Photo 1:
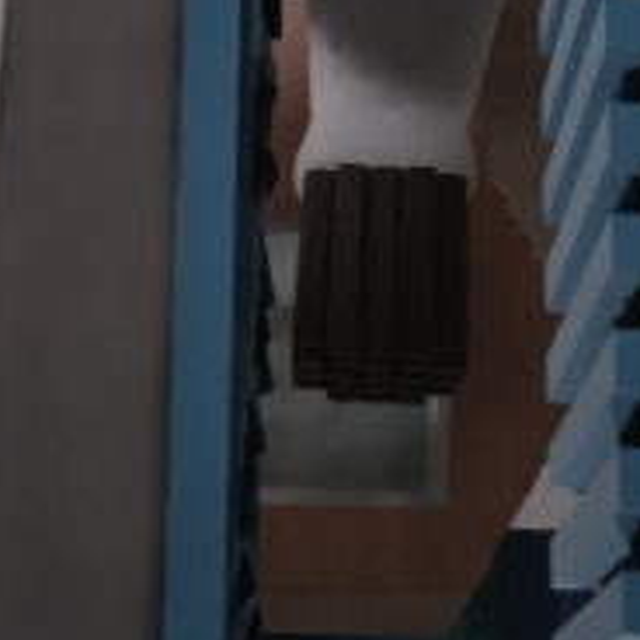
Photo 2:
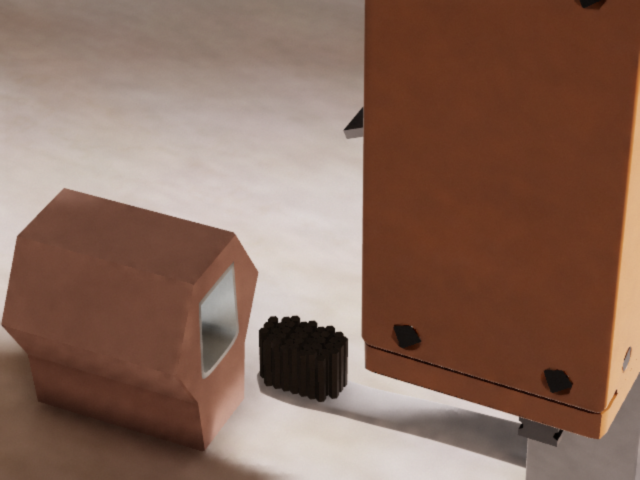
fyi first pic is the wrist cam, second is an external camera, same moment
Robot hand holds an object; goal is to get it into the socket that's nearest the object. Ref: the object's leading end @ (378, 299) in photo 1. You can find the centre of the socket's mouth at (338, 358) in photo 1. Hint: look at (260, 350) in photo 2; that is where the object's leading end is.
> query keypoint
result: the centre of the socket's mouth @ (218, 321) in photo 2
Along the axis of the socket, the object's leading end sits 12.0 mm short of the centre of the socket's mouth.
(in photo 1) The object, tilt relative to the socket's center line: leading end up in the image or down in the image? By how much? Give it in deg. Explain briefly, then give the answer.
Leading end at (378, 299)
50 mm back along its center line: (398, 103)
If it were straight, that would be at (390, 110)
The difference has a component of 7.1 px up in the image
At about 17.43 px/mm, that's 7.1 / 17.43 = 0.4 mm
Its back end leans asin(0.4 / 50) = 0° that way
Answer: 0 degrees
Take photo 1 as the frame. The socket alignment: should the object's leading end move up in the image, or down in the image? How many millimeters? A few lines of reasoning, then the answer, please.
Leading end at (378, 299), socket at (338, 358)
Gap along the axis ≈ 12.0 mm
Pushed straight in, it lands at (375, 330)
Its miss has a component of 28.0 px up in the image
Scale that way ≈ 12.33 px/mm
Offset = 28.0 / 12.33 = 2.3 mm
Answer: Down, 2.3 mm
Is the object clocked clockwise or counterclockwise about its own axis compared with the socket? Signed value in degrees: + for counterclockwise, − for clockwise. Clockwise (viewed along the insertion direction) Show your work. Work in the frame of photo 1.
Across its leading end, its midline runs from (325, 296) to (430, 301)
Matched to the socket, that would run from (325, 298) to (430, 300)
So it's rolled about 1° clockwise
Answer: -1
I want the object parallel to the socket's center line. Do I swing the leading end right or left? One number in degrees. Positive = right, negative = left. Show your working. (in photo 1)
Leading end at (378, 299)
50 mm back along its center line: (398, 103)
If it were straight, that would be at (390, 110)
The difference has a component of 7.7 px right
At about 18.19 px/mm, that's 7.7 / 18.19 = 0.4 mm
Its back end leans asin(0.4 / 50) = 0° that way
Answer: 0
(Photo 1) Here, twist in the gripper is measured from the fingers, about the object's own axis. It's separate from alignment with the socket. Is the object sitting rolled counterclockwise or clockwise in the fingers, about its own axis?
Clockwise
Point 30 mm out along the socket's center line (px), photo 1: (337, 277)
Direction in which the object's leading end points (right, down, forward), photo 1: [0.01, 0.32, 0.95]
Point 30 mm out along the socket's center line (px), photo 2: (336, 354)
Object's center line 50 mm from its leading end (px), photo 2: (462, 410)
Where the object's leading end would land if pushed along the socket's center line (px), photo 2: (213, 337)
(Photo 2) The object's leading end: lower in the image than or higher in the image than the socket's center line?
Lower
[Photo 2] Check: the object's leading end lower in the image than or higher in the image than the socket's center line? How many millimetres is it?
Lower, 3.7 mm
